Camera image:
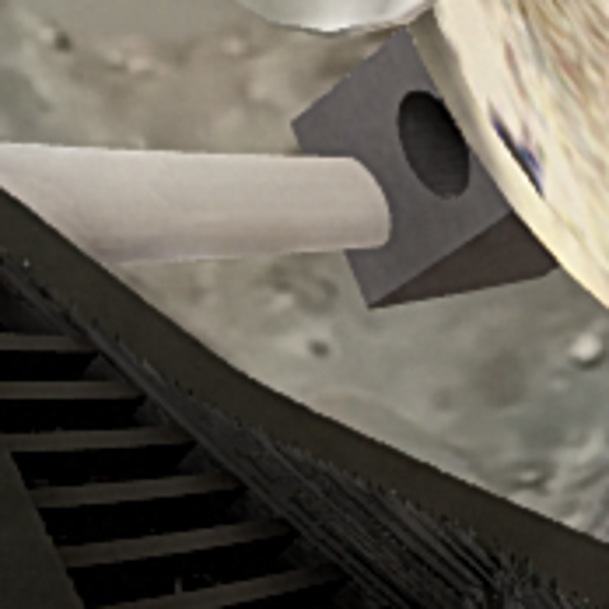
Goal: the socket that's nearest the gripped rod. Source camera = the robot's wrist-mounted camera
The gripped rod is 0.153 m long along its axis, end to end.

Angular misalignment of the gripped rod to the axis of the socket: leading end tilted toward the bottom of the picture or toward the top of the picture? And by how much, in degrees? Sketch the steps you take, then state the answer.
Leading end at [365, 201]
50 mm back along its center line: [100, 204]
If it were straight, that would be at [46, 218]
The difference has a component of 14.5 px toward the top of the picture
At about 9.45 px/mm, that's 14.5 / 9.45 = 1.5 mm
Its back end leans asin(1.5 / 50) = 2° that way, so its leading end points toward the bottom of the picture
Answer: 2° down
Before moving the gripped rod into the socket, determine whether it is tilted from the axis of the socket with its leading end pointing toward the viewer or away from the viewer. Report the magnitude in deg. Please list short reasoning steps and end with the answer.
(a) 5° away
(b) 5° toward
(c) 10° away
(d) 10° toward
Leading end at [365, 201]
50 mm back along its center line: [100, 204]
If it were straight, that would be at [46, 218]
The difference has a component of 48.7 px toward the viewer
At about 5.49 px/mm, that's 48.7 / 5.49 = 8.9 mm
Its back end leans asin(8.9 / 50) = 10° that way, so its leading end points away from the viewer
Answer: c
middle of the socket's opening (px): [432, 143]
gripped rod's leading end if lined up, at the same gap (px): [366, 146]
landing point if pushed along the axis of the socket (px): [432, 195]
